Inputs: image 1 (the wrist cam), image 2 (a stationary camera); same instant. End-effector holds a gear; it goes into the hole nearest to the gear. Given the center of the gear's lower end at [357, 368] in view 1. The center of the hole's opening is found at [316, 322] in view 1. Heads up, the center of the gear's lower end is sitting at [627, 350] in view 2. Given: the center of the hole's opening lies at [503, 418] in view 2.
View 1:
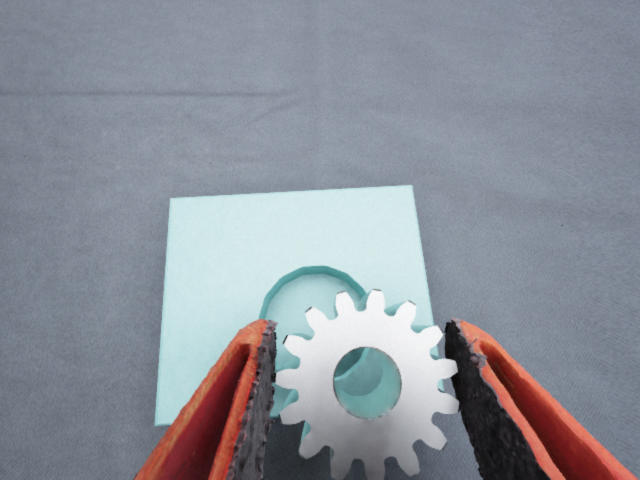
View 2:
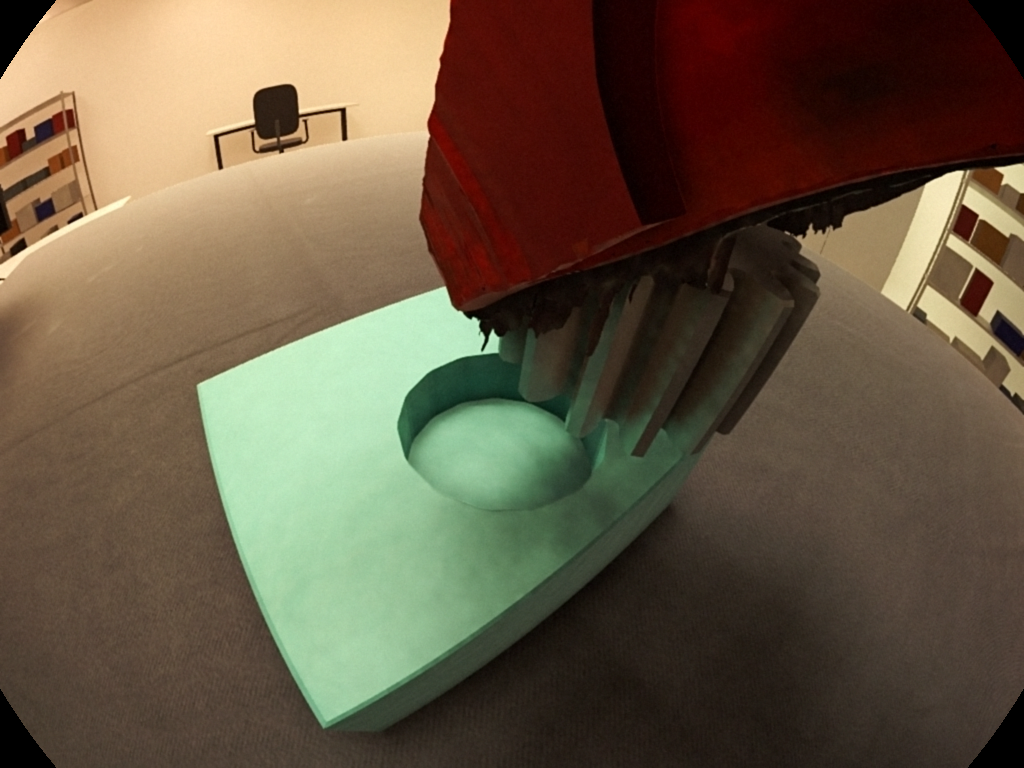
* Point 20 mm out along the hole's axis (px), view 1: [316, 316]
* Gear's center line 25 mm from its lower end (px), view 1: [366, 381]
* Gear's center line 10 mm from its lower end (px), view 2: [645, 301]
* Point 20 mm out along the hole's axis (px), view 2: [510, 338]
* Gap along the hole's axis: 0.0228 m
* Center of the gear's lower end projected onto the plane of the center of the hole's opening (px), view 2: [597, 441]
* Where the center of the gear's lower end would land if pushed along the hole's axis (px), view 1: [350, 366]

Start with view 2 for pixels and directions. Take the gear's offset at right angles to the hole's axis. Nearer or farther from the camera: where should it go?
farther

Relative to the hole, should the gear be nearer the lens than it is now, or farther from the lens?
Farther

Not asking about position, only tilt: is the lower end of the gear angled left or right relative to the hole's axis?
Left

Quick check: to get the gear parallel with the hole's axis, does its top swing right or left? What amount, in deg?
Left, 2°

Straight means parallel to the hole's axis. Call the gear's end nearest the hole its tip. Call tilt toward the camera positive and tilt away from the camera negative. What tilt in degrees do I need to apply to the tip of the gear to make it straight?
+4°

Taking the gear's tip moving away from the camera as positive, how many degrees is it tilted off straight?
4°

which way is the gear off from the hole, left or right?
right

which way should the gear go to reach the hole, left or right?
left
